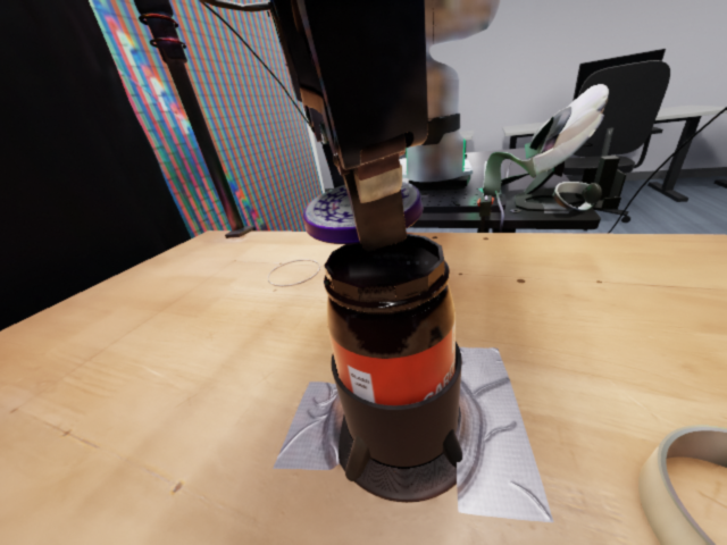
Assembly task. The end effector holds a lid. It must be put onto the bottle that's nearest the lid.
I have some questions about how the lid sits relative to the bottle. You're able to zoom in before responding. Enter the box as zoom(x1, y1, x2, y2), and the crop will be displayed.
zoom(260, 120, 480, 340)
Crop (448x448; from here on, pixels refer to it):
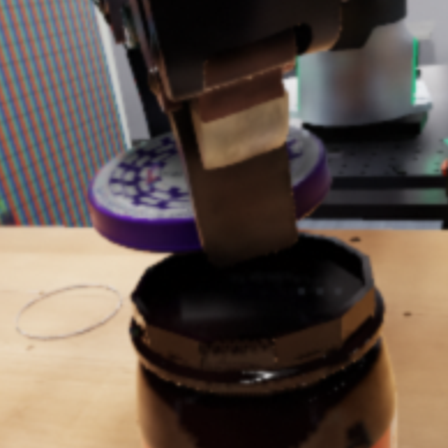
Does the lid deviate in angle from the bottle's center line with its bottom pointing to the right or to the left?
right
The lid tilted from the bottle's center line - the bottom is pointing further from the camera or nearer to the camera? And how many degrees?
6° further
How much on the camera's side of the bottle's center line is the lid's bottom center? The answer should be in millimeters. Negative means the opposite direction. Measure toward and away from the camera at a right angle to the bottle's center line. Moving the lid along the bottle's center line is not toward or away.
-27.8
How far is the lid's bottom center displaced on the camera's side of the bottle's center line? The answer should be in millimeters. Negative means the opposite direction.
-27.8
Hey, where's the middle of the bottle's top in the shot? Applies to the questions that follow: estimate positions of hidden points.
(250, 276)
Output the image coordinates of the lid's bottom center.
(209, 192)
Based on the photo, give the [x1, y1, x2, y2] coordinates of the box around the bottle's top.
[131, 229, 375, 341]
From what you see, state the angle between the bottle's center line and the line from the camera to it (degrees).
64
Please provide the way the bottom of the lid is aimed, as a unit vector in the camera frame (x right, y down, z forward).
[0.16, 0.81, 0.57]
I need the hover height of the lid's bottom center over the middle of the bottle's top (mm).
13.8
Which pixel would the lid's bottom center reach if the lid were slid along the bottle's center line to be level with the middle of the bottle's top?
(215, 238)
